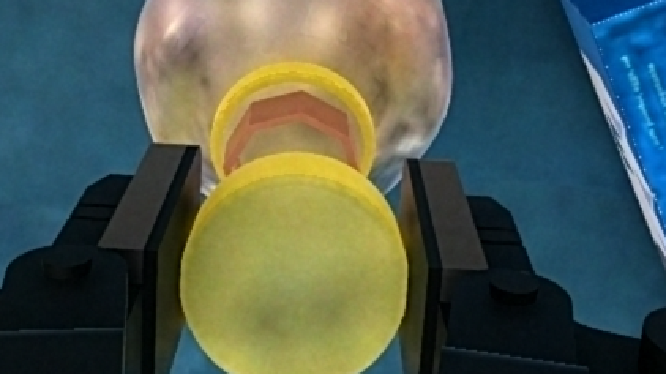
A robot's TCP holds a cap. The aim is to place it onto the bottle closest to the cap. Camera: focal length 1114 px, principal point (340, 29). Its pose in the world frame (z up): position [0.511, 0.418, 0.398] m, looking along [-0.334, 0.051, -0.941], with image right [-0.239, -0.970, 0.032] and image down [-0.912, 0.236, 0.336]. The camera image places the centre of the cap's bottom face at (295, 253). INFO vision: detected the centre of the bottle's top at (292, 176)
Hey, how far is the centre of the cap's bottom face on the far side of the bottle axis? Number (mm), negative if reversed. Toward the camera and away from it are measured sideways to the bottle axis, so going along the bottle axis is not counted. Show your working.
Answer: Leading end at (295, 253), bottle at (292, 176)
Gap along the axis ≈ 37.2 mm
Pushed straight on, it lands at (297, 138)
Its miss has a component of 37.6 px nearer to the camera
Scale that way ≈ 5.27 px/mm
Offset = 37.6 / 5.27 = 7.1 mm
Answer: -7.1

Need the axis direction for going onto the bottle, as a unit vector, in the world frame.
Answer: [0.00, 0.00, -1.00]

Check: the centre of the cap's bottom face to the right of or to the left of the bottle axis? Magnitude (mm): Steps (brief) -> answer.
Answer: Leading end at (295, 253), bottle at (292, 176)
Gap along the axis ≈ 37.2 mm
Pushed straight on, it lands at (297, 138)
Its miss has a component of 4.1 px to the right
Scale that way ≈ 5.84 px/mm
Offset = 4.1 / 5.84 = 0.7 mm
Answer: Right, 0.7 mm

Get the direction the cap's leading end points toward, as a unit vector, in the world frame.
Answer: [-0.22, 0.05, -0.97]

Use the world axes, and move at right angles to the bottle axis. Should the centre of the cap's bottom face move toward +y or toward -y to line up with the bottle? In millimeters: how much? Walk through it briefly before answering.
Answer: Move to the right ≈ -0.7 mm, along [-0.27, -0.96, 0.00]
Move further from the camera ≈ 7.1 mm, along [-0.96, 0.27, 0.00]
y: -0.7 × -0.96 + 7.1 × 0.27 = 2.6 mm
Answer: +y, 2.6 mm

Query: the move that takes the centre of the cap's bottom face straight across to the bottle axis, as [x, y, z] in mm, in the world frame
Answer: [-6.7, 2.6, 0.0]

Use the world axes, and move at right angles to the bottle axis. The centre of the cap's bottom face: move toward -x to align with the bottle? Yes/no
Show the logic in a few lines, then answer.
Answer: Move to the right ≈ -0.7 mm, along [-0.27, -0.96, 0.00]
Move further from the camera ≈ 7.1 mm, along [-0.96, 0.27, 0.00]
x: -0.7 × -0.27 + 7.1 × -0.96 = -6.6 mm
Answer: Yes

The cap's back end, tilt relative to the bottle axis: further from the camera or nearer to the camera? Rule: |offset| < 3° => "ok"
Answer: Nearer

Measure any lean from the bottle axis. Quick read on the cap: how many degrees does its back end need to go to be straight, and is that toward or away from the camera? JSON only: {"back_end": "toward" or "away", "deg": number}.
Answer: {"back_end": "away", "deg": 13}
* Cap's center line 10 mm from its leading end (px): (294, 277)
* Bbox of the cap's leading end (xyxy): [189, 149, 400, 354]
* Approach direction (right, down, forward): [-0.03, -0.34, 0.94]
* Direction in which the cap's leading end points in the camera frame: [-0.03, -0.11, 0.99]
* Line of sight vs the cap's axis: 18°
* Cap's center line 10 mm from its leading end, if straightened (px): (295, 293)
